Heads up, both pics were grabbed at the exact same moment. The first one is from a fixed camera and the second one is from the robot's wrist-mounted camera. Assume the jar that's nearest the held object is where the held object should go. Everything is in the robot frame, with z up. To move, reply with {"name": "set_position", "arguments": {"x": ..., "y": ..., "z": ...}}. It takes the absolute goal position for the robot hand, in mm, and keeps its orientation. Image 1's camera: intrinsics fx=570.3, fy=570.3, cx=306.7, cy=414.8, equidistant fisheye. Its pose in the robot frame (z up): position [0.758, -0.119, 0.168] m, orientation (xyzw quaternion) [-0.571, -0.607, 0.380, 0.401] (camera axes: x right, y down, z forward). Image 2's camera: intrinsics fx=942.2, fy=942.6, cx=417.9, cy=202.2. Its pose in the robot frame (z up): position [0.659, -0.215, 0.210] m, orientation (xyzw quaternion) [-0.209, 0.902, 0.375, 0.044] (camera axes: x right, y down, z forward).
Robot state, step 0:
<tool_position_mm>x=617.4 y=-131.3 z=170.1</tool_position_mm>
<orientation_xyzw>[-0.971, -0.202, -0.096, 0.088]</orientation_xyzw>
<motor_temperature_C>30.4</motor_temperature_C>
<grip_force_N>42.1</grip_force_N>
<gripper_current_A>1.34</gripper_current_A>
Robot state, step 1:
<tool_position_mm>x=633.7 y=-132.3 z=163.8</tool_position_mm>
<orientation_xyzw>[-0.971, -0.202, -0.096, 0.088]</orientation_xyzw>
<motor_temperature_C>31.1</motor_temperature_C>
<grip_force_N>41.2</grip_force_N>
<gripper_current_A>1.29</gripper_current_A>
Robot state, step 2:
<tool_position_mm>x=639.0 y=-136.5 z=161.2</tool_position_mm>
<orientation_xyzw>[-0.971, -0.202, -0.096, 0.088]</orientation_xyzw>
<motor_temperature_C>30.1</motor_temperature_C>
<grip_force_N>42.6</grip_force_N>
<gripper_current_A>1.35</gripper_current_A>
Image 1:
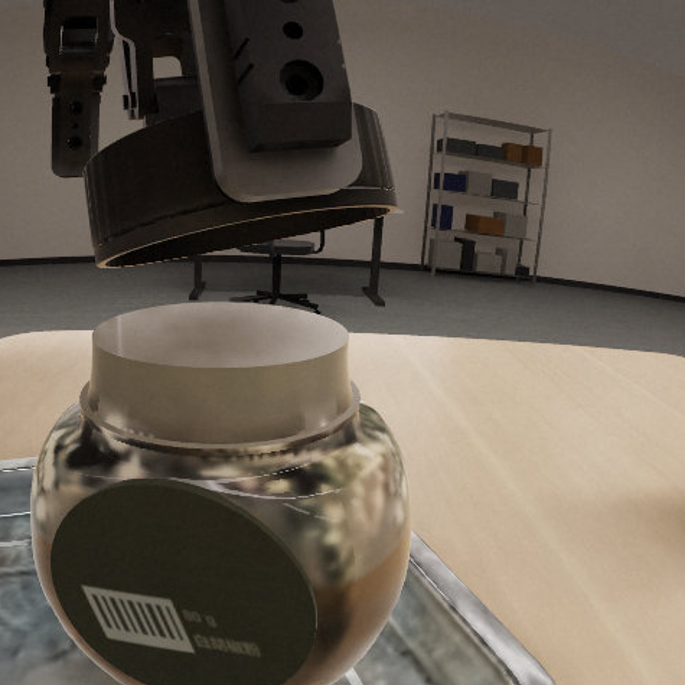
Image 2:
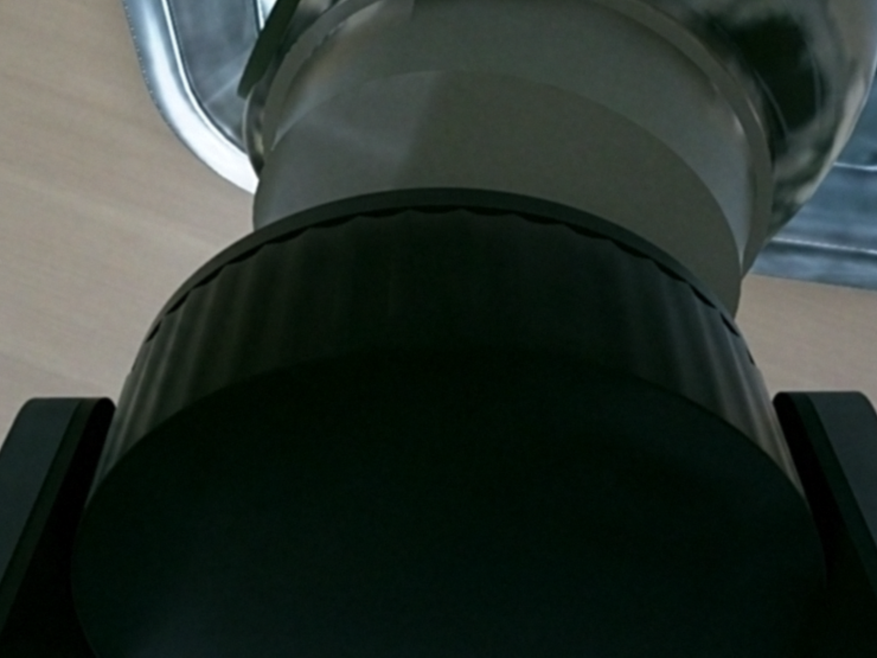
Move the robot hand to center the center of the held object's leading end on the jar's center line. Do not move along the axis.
{"name": "set_position", "arguments": {"x": 640.7, "y": -141.7, "z": 161.2}}
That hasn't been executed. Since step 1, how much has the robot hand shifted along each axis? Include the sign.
x=5.3 y=-4.2 z=-2.6
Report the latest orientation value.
[-0.971, -0.202, -0.096, 0.088]
